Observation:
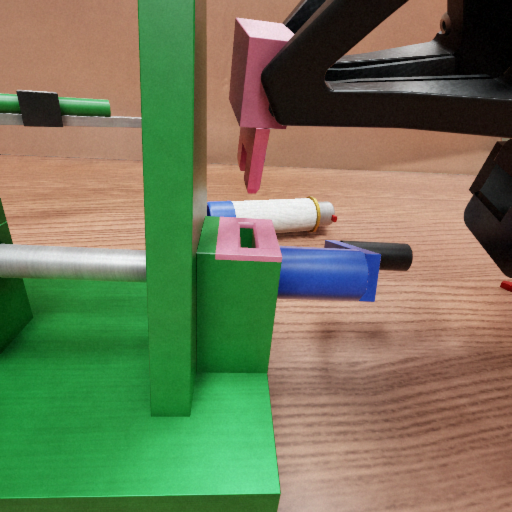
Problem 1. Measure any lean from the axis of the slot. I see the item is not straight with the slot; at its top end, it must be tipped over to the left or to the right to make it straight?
It must be tipped to the left.

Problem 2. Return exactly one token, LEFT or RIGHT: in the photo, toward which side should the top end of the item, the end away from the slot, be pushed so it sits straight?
LEFT

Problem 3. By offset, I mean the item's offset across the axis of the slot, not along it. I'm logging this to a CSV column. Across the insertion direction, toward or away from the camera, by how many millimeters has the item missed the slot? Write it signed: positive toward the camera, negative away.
-13.2

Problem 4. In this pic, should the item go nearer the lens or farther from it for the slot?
Nearer

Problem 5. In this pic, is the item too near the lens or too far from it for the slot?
Too far

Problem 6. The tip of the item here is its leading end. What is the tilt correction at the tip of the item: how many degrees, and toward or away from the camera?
18.2° toward the camera

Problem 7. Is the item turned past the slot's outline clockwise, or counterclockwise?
counterclockwise

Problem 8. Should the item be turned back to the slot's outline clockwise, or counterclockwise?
clockwise

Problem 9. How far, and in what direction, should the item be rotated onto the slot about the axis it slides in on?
10.9 degrees clockwise

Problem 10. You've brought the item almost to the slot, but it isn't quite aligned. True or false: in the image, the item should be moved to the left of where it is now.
False

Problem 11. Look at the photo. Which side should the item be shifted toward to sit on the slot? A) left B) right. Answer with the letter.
B

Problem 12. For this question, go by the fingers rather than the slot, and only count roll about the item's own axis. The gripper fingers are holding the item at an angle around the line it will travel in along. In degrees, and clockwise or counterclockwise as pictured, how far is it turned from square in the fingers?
9.2 degrees, counterclockwise
